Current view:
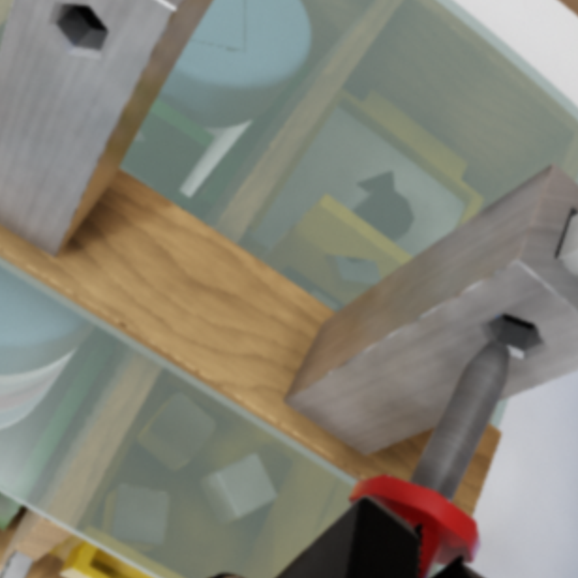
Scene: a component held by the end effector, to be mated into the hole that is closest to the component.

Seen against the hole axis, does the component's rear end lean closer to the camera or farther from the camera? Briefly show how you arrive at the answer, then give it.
If it were straight, the component would be seen about 55° from end-on
It's seen about 57° from end-on
Its rear end leans 57 - 55 = 2° farther from the camera, so its leading end points closer to the camera
Answer: farther
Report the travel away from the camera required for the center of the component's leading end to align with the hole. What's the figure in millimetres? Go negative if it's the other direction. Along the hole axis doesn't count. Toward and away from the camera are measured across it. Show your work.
Leading end at [499, 346], hole at [513, 336]
Gap along the axis ≈ 1.9 mm
Pushed straight in, it lands at [503, 336]
Its miss has a component of 3.8 px farther from the camera
Scale that way ≈ 4.23 px/mm
Offset = 3.8 / 4.23 = 0.9 mm
Answer: -0.9
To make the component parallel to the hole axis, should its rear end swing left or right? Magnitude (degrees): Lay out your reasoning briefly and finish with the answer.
Leading end at [499, 346]
20 mm back along its center line: [442, 465]
If it were straight, that would be at [453, 467]
The difference has a component of 11.5 px left
At about 7.89 px/mm, that's 11.5 / 7.89 = 1.5 mm
Its rear end leans asin(1.5 / 20) = 4° that way, so its leading end points right
Answer: right, 4°
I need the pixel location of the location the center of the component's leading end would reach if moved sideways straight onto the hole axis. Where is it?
[509, 346]
